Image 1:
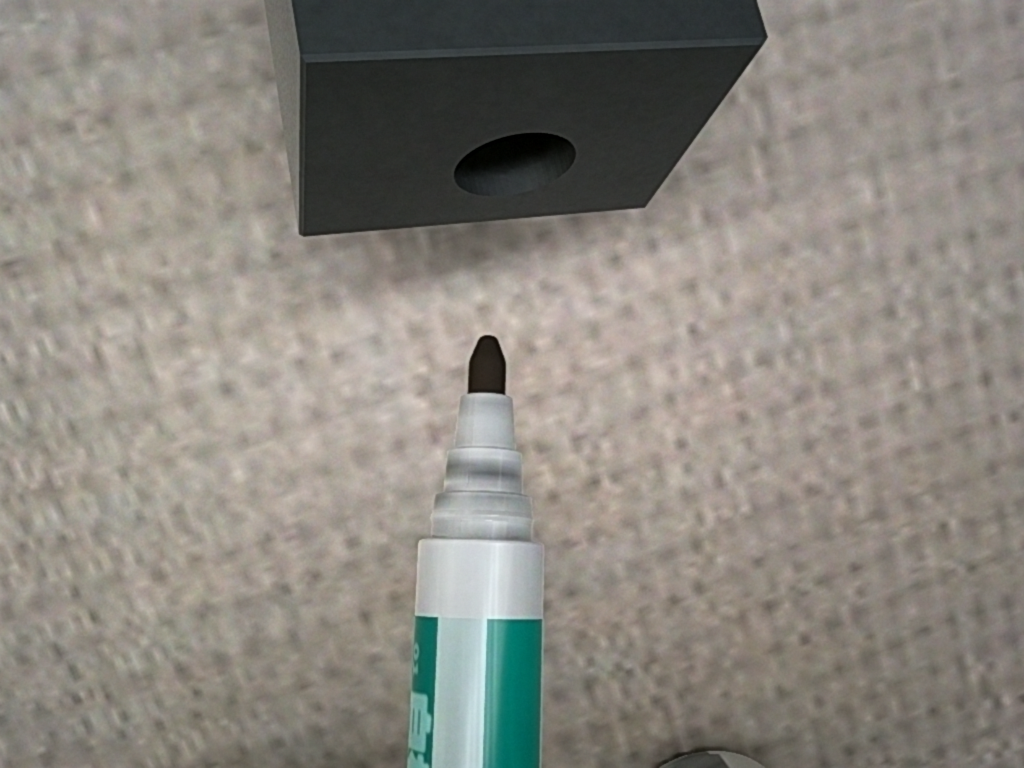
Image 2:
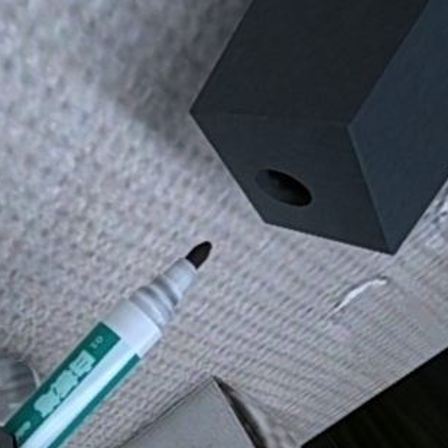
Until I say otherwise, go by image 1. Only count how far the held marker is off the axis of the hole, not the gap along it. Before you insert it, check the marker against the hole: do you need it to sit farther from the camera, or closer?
Closer
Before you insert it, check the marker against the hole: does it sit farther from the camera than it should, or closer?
Farther
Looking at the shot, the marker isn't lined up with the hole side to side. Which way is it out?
Left
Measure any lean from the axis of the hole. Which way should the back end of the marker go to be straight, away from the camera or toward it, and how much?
Toward the camera, 2.2 degrees.
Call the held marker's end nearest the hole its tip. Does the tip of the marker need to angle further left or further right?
Further left
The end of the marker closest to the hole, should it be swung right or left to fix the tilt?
It should be swung left.
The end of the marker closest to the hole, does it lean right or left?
It leans right.
